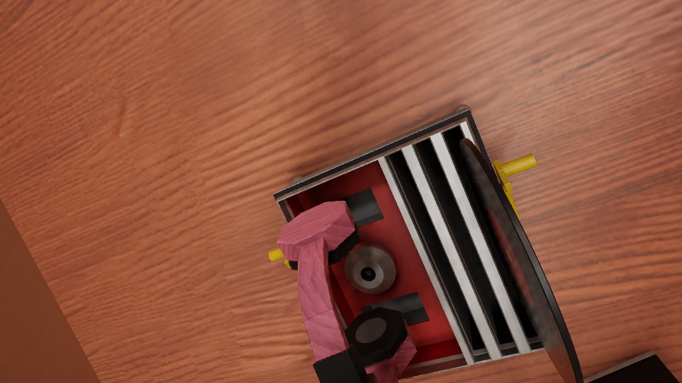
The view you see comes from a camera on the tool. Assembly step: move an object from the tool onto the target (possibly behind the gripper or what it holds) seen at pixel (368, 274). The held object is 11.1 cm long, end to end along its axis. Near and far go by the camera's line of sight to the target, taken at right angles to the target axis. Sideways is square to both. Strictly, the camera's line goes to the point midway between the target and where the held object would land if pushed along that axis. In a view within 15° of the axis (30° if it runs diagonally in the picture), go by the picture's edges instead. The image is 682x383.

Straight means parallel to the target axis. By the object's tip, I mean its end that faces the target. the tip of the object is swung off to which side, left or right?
left
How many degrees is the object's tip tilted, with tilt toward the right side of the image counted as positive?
-15°
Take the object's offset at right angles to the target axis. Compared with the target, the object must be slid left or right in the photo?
Right
